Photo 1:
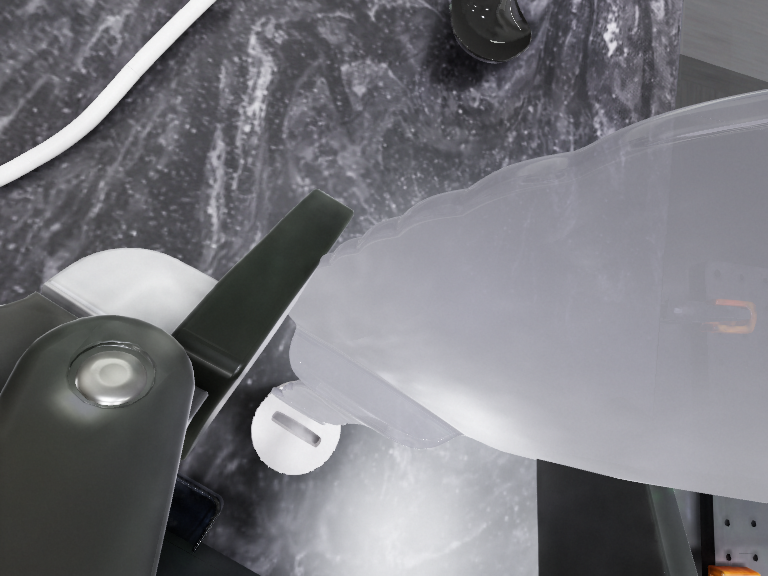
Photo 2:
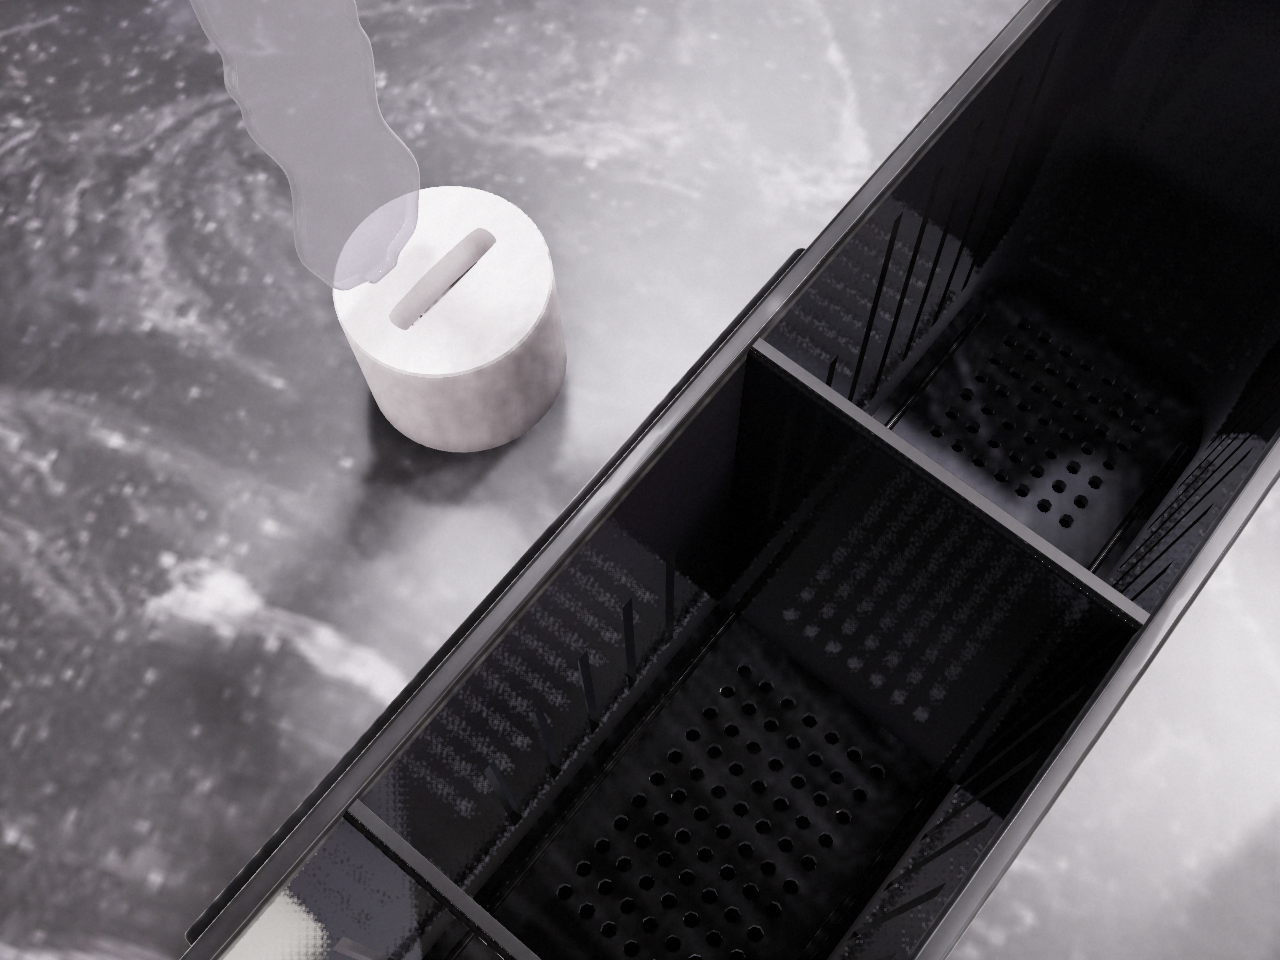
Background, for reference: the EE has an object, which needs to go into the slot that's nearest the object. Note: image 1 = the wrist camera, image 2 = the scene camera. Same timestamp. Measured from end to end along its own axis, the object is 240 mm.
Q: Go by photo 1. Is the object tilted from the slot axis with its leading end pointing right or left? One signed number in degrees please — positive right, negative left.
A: -9.3
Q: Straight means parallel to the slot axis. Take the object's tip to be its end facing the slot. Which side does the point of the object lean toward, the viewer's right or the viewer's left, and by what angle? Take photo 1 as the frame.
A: The viewer's left, 9.3°
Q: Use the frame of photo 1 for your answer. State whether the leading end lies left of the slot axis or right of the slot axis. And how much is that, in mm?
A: left, 1.5 mm
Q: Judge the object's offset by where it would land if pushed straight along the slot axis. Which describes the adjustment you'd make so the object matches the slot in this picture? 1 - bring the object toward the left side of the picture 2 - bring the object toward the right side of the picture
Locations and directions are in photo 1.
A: 2
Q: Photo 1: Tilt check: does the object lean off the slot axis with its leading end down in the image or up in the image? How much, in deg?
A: down, 6.4°
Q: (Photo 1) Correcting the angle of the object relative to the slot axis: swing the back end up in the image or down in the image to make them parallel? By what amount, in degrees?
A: down, 6.4°
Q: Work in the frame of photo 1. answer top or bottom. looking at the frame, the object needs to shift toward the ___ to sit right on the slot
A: bottom
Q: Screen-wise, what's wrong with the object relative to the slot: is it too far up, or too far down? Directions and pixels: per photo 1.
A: It's too far up on the screen.
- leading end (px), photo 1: [294, 405]
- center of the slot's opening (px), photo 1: [296, 428]
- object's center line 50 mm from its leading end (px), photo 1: [315, 402]
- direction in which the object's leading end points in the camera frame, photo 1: [-0.34, 0.26, 0.91]
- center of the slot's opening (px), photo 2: [442, 277]
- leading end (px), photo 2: [383, 274]
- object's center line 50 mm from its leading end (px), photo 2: [298, 66]
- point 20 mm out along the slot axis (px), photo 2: [424, 218]
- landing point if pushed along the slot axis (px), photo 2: [384, 278]
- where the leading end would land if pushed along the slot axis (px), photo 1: [294, 405]
